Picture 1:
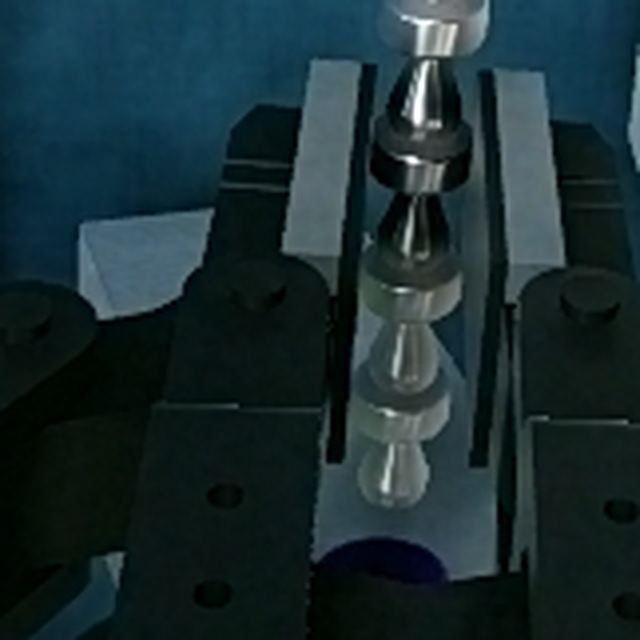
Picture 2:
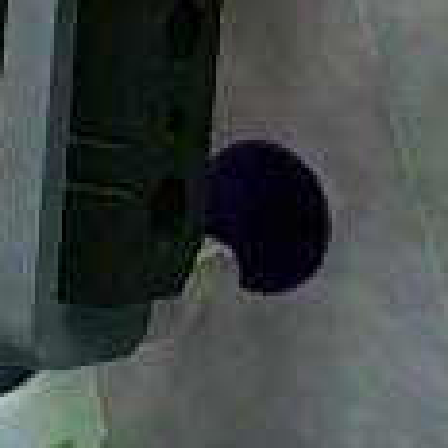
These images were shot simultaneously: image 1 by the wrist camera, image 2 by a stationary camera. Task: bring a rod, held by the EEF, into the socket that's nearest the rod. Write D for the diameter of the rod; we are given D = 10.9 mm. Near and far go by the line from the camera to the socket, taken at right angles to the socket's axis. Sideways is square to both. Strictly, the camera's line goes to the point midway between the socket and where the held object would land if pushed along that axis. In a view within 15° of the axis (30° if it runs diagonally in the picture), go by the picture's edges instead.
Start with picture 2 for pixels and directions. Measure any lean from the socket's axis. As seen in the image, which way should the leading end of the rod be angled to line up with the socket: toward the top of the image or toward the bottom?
top
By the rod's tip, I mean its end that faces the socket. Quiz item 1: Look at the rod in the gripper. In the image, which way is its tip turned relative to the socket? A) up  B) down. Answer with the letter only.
B
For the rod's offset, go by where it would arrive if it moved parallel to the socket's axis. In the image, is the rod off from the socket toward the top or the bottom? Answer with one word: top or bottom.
bottom
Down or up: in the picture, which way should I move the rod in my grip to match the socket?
up
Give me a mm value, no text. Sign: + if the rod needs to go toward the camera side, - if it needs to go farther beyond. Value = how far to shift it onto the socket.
2.3
